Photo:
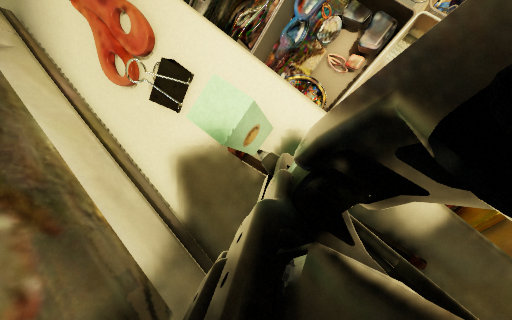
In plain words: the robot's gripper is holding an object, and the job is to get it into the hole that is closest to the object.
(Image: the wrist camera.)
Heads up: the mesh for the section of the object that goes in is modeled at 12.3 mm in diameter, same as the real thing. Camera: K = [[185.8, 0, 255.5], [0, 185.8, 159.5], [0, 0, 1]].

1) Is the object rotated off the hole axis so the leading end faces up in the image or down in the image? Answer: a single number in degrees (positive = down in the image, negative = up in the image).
-4
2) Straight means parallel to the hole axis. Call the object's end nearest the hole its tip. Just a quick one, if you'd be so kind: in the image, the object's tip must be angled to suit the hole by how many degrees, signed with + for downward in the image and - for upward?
+4°
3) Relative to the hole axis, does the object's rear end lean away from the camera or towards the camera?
towards
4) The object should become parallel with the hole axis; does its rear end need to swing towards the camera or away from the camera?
away
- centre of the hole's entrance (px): (251,135)
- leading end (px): (258,150)
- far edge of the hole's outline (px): (254,138)
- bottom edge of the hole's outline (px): (245,144)
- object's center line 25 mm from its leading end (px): (287,176)
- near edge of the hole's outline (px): (248,133)
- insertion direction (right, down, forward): [-0.78, -0.58, 0.24]
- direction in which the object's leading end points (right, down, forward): [-0.68, -0.61, 0.40]
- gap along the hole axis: 8 mm
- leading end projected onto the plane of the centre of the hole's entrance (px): (248,143)
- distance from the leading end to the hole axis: 7 mm
